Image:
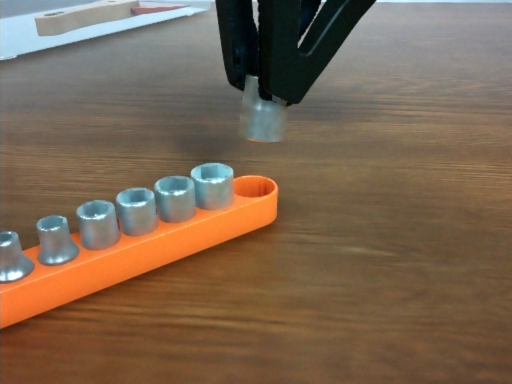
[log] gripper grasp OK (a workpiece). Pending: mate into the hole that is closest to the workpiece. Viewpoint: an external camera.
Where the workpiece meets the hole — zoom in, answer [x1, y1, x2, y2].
[190, 70, 340, 220]
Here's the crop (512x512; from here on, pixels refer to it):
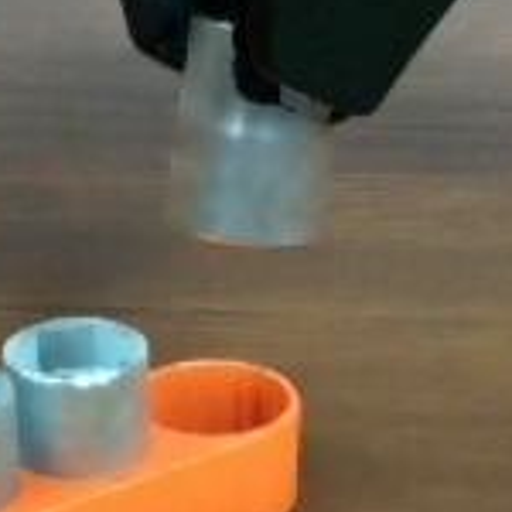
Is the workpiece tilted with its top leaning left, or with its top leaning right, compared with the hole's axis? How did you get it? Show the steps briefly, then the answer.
Bottom at [241, 231]
10 mm back along its center line: [255, 132]
If it were straight, that would be at [241, 136]
The difference has a component of 14.5 px right
At about 10.19 px/mm, that's 14.5 / 10.19 = 1.4 mm
Its top leans asin(1.4 / 10) = 8° that way, so its bottom points left
So: Right
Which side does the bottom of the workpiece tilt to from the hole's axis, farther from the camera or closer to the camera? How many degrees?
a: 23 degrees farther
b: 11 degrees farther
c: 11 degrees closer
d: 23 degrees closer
c
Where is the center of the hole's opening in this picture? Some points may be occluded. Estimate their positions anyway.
[213, 397]
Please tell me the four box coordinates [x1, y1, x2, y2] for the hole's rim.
[136, 363, 289, 434]
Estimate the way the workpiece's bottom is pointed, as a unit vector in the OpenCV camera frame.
[-0.14, 0.95, 0.29]
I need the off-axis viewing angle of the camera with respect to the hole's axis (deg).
62 degrees
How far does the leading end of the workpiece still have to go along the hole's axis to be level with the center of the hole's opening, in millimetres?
17.9 mm
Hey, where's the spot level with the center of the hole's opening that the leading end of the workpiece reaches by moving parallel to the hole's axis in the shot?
[242, 390]
